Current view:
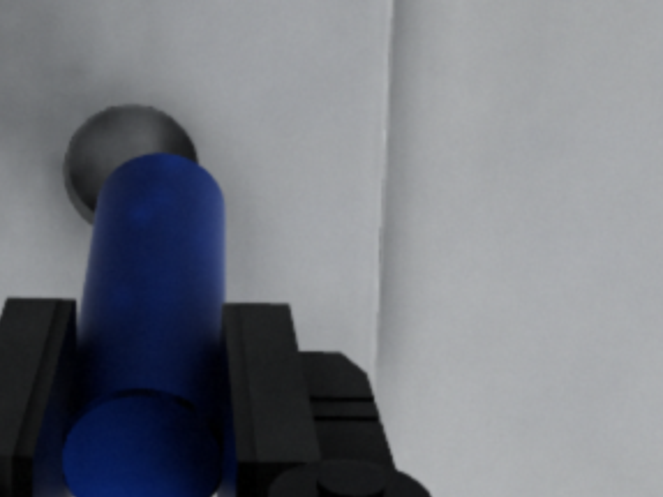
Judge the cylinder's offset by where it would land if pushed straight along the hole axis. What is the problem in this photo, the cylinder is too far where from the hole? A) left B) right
B
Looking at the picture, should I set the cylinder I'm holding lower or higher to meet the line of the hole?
higher
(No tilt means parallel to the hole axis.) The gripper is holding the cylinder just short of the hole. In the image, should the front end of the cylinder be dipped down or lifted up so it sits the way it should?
down
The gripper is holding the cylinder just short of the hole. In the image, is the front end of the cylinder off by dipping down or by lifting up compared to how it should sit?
up
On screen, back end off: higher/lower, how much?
Lower, 18°
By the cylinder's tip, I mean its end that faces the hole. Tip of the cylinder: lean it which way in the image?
Left
